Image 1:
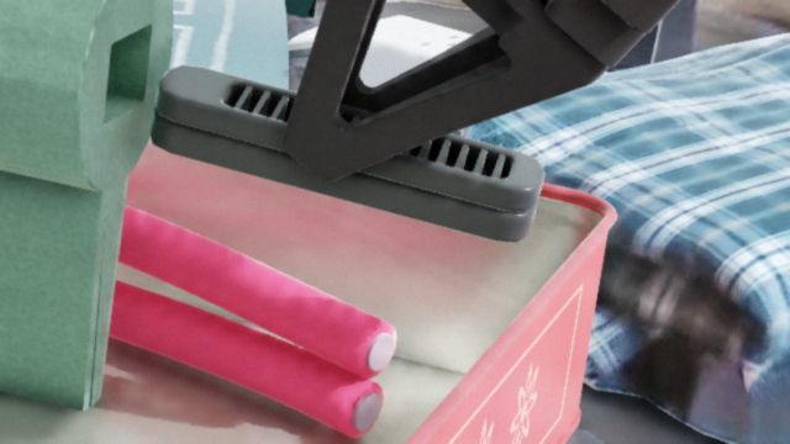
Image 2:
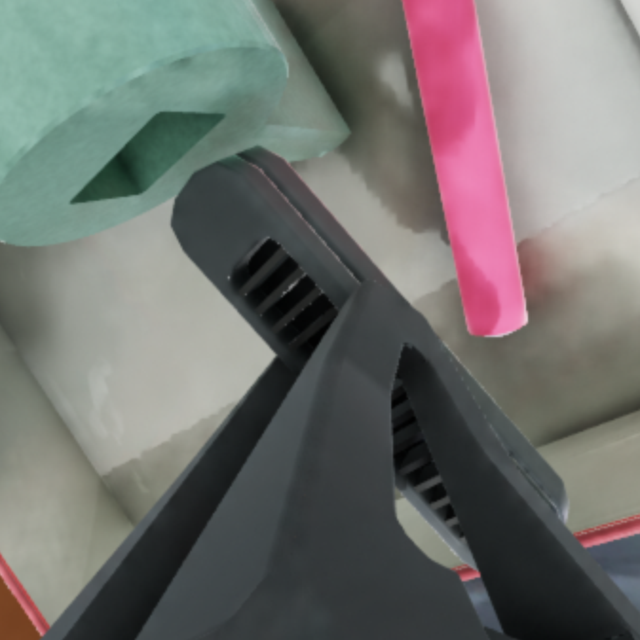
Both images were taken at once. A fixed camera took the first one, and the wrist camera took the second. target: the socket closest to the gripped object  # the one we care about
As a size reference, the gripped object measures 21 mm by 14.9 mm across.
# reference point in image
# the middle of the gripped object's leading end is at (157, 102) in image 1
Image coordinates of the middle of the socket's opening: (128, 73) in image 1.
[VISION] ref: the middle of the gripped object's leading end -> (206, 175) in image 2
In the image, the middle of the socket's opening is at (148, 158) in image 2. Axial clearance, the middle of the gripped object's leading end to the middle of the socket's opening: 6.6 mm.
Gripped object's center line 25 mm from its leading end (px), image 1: (258, 129)
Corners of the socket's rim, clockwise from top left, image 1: (111, 44), (152, 22), (144, 100), (103, 125)
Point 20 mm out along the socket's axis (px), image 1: (207, 89)
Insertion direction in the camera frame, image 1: [-0.95, -0.21, 0.24]
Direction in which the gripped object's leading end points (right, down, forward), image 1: [-0.96, -0.26, 0.08]
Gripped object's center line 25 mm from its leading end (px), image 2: (298, 279)
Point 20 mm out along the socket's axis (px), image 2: (211, 257)
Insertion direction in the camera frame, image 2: [-0.53, -0.85, -0.07]
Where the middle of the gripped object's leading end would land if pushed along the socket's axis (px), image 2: (186, 143)
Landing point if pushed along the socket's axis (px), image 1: (132, 96)
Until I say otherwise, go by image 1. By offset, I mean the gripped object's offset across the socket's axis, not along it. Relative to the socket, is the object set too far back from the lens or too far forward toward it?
Too far back from the lens, 5.9 mm.
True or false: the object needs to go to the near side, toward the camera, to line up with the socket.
True
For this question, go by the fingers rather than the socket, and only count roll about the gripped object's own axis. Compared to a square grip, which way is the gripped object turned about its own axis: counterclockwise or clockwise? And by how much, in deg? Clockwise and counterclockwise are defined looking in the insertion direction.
4° counterclockwise
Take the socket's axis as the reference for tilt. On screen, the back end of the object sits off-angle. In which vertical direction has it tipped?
Down
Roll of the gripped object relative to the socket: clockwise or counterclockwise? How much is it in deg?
8° counterclockwise
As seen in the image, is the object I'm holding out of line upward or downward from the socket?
downward
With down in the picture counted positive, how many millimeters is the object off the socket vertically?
5.3 mm
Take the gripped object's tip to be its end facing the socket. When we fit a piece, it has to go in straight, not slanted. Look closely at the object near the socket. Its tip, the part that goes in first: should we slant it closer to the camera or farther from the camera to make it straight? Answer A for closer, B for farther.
B
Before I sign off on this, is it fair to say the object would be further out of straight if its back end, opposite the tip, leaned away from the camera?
Yes
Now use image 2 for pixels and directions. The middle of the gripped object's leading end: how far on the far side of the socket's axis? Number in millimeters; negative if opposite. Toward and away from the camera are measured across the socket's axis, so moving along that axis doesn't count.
3.4
